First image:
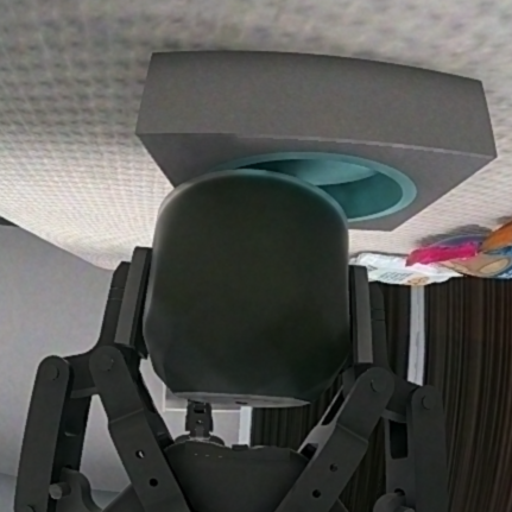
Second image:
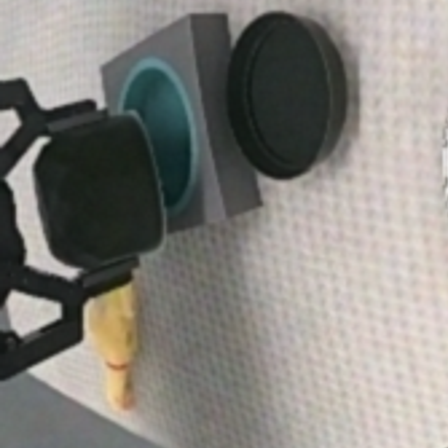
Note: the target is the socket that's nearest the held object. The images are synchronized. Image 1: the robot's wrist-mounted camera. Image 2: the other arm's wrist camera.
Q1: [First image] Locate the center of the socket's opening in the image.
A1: [305, 197]

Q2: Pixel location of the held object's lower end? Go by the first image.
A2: [251, 232]

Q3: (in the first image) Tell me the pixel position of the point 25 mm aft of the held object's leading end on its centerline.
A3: [248, 290]

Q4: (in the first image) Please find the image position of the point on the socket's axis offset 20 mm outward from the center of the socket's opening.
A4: [304, 246]

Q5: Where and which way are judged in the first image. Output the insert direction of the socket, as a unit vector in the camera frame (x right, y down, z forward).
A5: [0.05, -0.98, 0.19]

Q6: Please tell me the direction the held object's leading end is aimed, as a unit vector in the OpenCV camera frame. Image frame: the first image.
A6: [0.04, -0.86, 0.50]

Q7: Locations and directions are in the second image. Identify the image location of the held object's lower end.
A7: [144, 181]

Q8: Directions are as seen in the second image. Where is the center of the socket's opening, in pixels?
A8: [154, 139]

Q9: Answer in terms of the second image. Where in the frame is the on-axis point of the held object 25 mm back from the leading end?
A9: [106, 192]

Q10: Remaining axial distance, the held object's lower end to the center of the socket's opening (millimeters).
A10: 15 mm

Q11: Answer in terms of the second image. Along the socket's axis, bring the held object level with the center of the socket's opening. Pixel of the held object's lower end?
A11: [163, 175]

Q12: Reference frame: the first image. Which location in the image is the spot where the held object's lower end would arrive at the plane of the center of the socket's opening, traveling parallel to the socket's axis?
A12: [253, 197]

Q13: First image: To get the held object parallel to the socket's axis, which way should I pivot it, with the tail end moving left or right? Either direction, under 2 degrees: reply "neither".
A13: neither

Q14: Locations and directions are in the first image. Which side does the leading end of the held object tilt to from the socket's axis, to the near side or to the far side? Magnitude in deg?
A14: 19 degrees to the far side

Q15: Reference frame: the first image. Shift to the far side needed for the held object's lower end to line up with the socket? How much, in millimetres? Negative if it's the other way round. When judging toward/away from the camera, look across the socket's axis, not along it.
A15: -2
